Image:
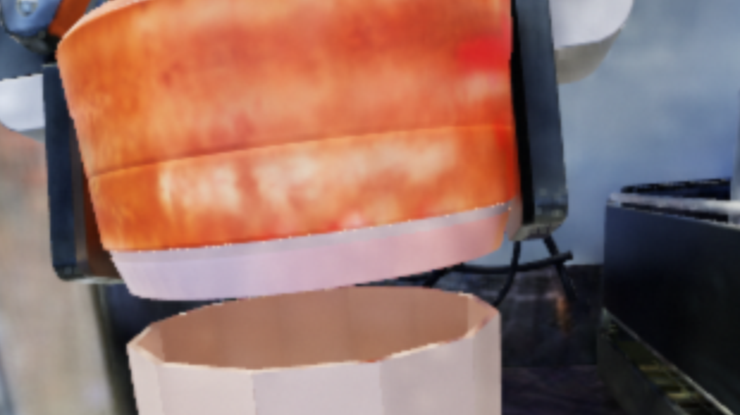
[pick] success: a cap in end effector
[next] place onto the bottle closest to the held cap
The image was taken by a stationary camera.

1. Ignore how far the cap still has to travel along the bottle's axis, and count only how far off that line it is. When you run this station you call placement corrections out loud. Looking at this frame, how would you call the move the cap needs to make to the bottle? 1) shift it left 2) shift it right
1
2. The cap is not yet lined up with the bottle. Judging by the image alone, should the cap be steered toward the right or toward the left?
Toward the left
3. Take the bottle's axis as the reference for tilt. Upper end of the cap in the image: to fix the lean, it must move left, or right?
right
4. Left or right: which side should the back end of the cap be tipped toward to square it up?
Right
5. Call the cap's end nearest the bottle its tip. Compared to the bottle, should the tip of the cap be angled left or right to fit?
Left.
